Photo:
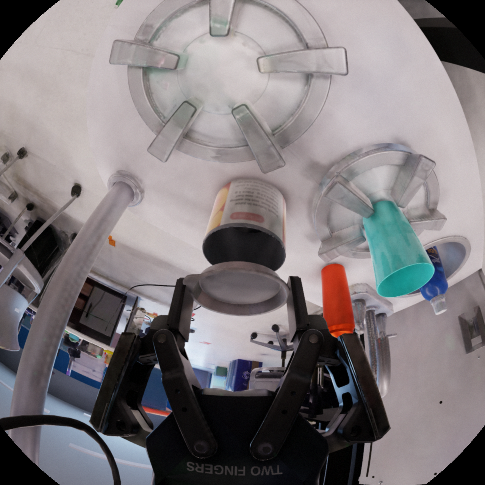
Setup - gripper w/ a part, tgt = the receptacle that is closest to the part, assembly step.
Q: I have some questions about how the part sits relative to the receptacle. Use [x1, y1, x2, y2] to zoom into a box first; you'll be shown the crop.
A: [160, 160, 330, 330]
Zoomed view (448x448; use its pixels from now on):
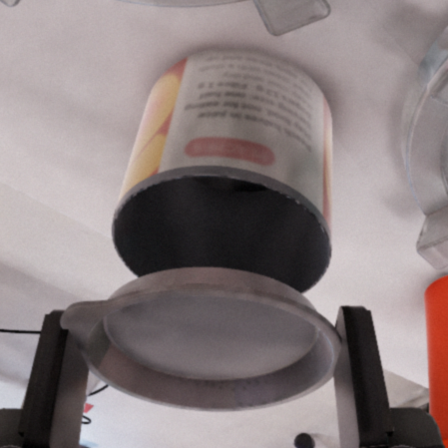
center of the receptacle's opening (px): (219, 252)
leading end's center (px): (210, 331)
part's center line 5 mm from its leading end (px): (209, 348)
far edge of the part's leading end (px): (203, 377)
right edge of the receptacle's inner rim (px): (326, 267)
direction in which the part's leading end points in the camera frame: [0.04, -0.75, 0.66]
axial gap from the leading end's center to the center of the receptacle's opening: 25 mm
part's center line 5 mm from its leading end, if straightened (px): (208, 348)
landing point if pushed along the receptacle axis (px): (221, 252)

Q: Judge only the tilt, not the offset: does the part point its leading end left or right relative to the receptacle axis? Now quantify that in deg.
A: 4.7 degrees left

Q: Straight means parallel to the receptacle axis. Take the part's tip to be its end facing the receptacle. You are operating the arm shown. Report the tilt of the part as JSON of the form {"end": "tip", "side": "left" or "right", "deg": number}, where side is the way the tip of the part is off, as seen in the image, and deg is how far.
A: {"end": "tip", "side": "left", "deg": 4.7}

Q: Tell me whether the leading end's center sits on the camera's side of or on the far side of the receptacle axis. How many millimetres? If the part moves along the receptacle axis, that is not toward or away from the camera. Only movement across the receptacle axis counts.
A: 0 mm

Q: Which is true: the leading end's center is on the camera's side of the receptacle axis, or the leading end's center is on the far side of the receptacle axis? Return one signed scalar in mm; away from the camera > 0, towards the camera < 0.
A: 0

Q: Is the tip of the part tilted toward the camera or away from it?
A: away

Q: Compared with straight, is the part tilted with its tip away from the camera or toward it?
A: It's tilted with its tip away from the camera.
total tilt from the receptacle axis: 5.0 degrees
